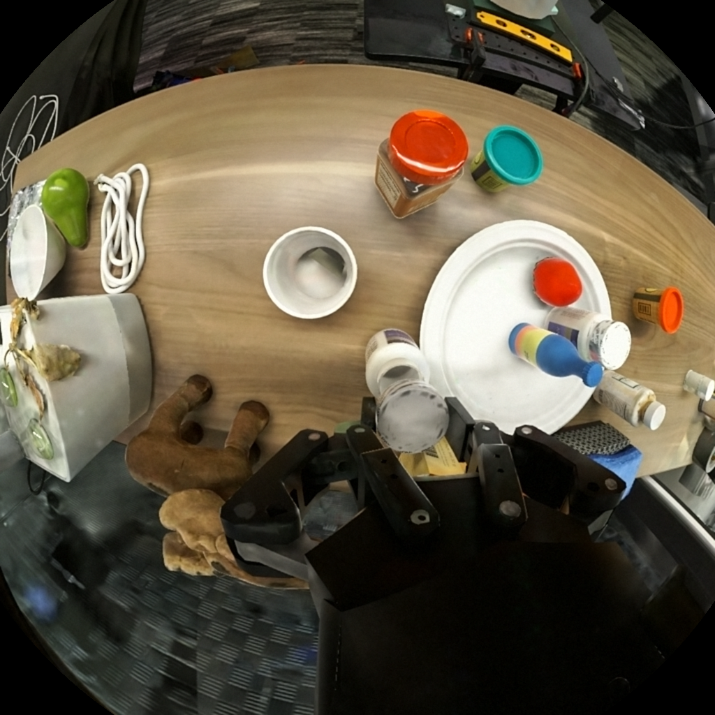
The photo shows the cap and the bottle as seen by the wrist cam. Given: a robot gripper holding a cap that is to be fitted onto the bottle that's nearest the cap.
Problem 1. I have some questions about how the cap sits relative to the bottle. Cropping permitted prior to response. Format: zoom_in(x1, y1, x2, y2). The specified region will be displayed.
zoom_in(340, 330, 460, 450)
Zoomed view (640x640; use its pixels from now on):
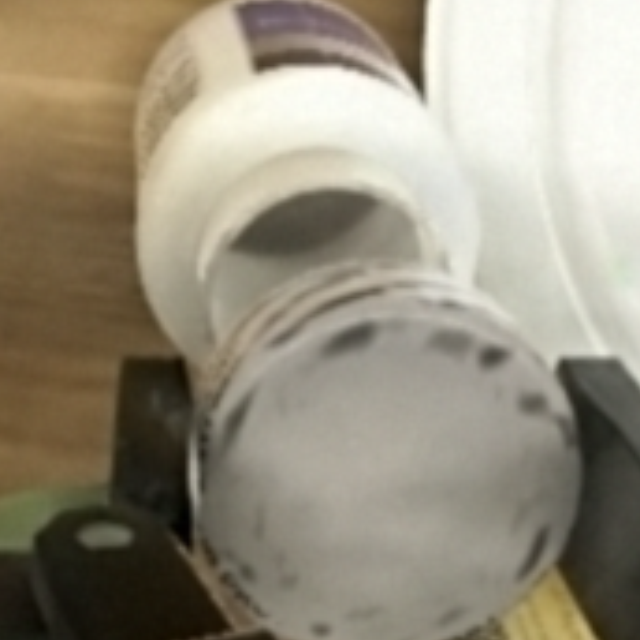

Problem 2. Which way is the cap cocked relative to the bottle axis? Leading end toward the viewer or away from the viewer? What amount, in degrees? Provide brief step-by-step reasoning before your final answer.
If it were straight, the cap would be seen about 27° from end-on
It's seen about 23° from end-on
Its rear end leans 27 - 23 = 4° toward the viewer, so its leading end points away from the viewer
Answer: away, 4°

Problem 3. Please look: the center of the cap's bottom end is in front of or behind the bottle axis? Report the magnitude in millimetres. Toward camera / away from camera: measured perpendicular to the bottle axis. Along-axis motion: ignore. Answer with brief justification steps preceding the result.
Leading end at (368, 429), bottle at (328, 302)
Gap along the axis ≈ 24.1 mm
Pushed straight on, it lands at (341, 341)
Its miss has a component of 41.6 px away from the viewer
Scale that way ≈ 7.62 px/mm
Offset = 41.6 / 7.62 = 5.5 mm
Answer: behind, 5.5 mm

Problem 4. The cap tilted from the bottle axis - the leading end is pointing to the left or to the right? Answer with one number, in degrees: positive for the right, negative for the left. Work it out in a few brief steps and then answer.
Leading end at (368, 429)
10 mm back along its center line: (382, 464)
If it were straight, that would be at (381, 472)
The difference has a component of 2.7 px to the right
At about 9.84 px/mm, that's 2.7 / 9.84 = 0.3 mm
Its rear end leans asin(0.3 / 10) = 2° that way, so its leading end points to the left
Answer: -2

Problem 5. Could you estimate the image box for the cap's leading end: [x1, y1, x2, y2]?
[189, 256, 541, 588]

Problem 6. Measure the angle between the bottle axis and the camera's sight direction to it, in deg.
23°

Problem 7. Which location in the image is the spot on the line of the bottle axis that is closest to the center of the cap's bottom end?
(354, 385)
